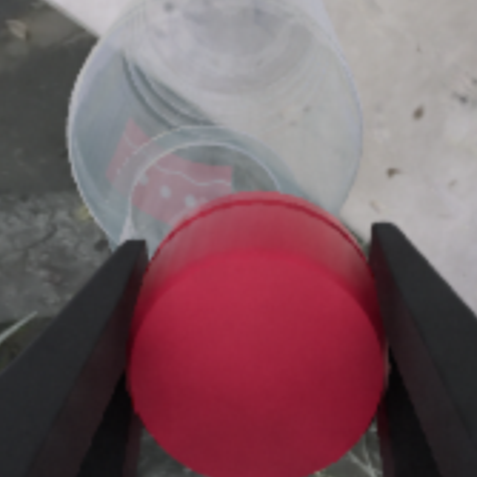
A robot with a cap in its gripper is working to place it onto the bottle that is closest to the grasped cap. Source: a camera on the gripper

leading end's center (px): x=259, y=299
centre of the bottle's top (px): x=199, y=272
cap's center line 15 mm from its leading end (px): x=257, y=362
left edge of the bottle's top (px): x=112, y=268
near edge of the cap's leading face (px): x=266, y=190
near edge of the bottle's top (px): x=203, y=193
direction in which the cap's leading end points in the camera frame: [0.00, -0.20, 0.98]
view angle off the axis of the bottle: 31°
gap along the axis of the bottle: 7 mm
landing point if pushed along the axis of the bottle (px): x=258, y=272

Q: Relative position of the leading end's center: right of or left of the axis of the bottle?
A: right

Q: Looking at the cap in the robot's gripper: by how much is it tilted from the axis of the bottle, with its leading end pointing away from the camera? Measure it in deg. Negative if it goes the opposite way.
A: 4

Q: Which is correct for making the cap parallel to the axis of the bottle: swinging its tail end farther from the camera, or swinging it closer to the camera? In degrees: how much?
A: farther, 4°
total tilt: 4°
